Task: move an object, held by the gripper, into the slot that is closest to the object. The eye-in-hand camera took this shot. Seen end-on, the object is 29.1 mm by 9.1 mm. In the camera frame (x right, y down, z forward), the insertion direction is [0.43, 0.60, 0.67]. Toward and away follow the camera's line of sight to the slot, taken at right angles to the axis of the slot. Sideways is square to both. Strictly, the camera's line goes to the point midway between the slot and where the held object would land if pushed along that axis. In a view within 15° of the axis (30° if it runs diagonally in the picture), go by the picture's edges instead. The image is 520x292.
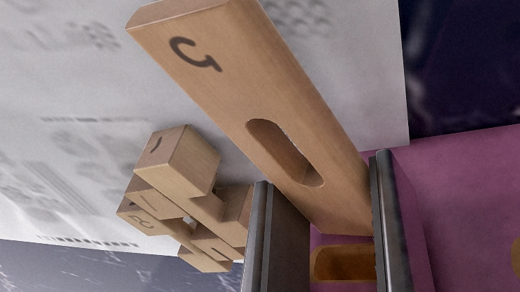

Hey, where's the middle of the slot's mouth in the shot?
(358, 262)
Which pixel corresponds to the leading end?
(358, 223)
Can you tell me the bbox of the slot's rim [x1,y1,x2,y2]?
[313, 244, 407, 280]
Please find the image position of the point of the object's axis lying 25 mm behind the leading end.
(325, 182)
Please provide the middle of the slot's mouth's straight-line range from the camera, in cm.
15.0 cm
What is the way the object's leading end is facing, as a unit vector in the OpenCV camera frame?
[0.43, 0.59, 0.69]
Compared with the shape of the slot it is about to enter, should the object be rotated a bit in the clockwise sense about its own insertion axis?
No
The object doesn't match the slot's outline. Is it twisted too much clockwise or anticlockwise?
clockwise
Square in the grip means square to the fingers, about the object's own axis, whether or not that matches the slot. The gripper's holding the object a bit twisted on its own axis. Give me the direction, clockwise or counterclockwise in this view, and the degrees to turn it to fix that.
Counterclockwise, 14°
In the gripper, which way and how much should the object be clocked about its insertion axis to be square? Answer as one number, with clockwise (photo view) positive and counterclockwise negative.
-14°
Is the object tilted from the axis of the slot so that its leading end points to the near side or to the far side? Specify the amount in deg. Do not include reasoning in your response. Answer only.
1° to the far side
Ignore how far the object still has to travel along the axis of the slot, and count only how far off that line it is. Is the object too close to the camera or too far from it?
Too far
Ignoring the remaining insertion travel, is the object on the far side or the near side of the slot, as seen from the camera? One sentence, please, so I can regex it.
It is on the far side.
